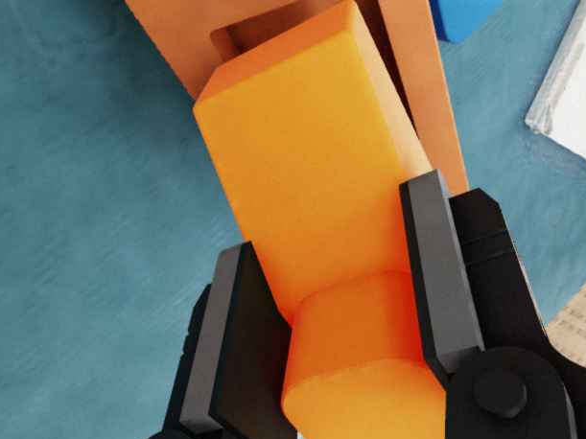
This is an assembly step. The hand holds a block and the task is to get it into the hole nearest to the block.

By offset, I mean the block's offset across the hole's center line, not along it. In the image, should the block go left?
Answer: Yes
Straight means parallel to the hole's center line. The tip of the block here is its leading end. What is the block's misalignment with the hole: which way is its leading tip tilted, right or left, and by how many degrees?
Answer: Right, 4 degrees
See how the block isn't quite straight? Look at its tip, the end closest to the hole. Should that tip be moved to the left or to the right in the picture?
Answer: Left
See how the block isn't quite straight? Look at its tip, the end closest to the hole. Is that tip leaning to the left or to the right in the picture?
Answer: Right
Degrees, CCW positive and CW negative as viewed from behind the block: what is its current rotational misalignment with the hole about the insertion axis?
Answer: 8°
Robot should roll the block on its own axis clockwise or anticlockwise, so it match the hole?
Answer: clockwise
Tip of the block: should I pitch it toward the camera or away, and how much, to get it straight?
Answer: Toward, 17°
